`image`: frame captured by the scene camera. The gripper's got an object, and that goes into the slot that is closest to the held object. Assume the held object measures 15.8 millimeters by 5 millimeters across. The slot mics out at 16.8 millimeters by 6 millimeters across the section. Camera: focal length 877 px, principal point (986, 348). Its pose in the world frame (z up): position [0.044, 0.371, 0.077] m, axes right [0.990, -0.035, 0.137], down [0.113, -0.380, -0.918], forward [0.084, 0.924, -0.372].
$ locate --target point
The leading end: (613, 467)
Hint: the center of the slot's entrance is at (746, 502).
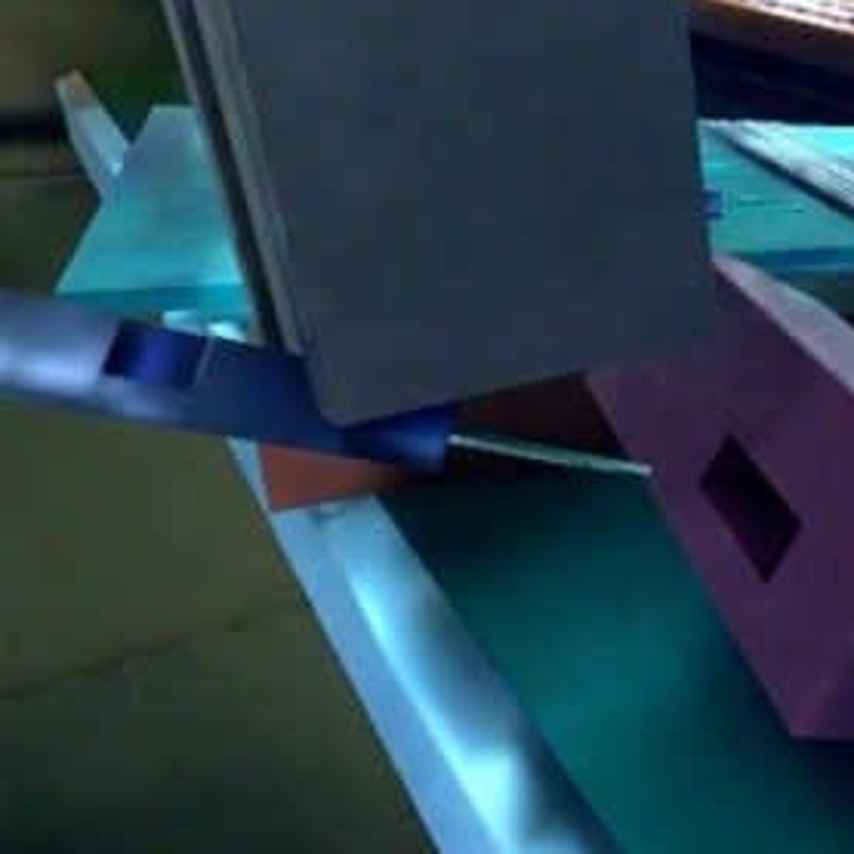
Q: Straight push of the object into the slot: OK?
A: No. Swing the object's tail end 4° up in the image, pivoting on its leading end. Twist it 27° clockwise, as seen from its tail end. Then guide it straight in.
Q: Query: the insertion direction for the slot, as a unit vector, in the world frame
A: [0.72, 0.48, -0.50]
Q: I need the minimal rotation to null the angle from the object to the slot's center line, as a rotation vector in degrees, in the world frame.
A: [-3, 3, -2]
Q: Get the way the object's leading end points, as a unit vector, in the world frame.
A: [0.73, 0.53, -0.44]
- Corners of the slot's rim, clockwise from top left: (729, 431), (803, 524), (766, 585), (698, 483)
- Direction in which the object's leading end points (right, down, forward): [0.64, 0.28, 0.71]
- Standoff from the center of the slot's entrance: 13.0 mm
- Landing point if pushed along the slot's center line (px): (747, 505)
